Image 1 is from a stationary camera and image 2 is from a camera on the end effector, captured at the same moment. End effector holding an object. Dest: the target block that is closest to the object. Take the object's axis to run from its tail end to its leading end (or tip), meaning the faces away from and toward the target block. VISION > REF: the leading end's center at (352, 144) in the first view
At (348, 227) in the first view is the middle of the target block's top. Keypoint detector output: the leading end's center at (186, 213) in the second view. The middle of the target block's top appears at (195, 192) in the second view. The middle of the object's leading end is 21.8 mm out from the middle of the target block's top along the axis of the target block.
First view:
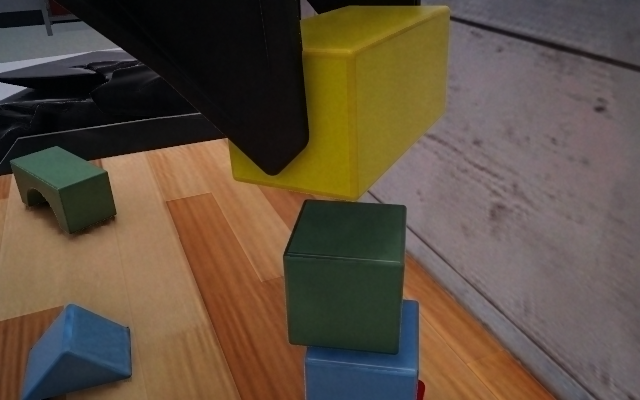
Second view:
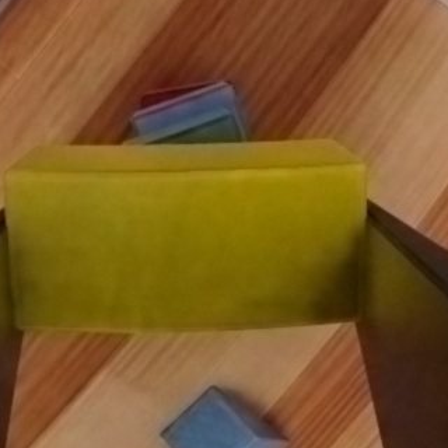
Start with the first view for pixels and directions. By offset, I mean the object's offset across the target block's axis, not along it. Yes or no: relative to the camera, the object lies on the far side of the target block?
Yes
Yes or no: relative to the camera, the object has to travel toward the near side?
Yes
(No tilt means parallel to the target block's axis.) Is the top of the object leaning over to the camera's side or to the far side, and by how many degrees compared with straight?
To the far side, 3 degrees.
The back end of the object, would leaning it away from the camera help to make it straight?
No
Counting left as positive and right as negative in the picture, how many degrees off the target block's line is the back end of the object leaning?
2°
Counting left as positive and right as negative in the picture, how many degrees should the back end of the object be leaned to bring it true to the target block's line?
-2°
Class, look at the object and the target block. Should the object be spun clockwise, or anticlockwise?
anticlockwise
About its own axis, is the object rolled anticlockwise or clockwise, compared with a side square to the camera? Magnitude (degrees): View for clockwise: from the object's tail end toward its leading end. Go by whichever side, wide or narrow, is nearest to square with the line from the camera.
25° clockwise
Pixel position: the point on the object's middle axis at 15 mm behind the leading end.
(351, 82)
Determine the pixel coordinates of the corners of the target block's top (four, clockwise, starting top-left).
(303, 197), (406, 203), (404, 263), (281, 254)
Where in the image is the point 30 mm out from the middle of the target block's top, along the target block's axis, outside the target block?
(349, 115)
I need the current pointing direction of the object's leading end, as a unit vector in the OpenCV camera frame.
[0.05, 0.90, 0.43]
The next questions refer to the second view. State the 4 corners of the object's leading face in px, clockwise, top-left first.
(34, 144), (334, 137), (334, 271), (42, 279)
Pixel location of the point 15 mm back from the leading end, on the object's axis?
(186, 233)
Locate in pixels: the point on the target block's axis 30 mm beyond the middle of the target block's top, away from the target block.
(201, 219)
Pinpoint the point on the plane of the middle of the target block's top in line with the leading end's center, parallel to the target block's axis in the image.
(183, 194)
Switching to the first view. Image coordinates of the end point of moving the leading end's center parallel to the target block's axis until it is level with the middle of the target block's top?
(351, 221)
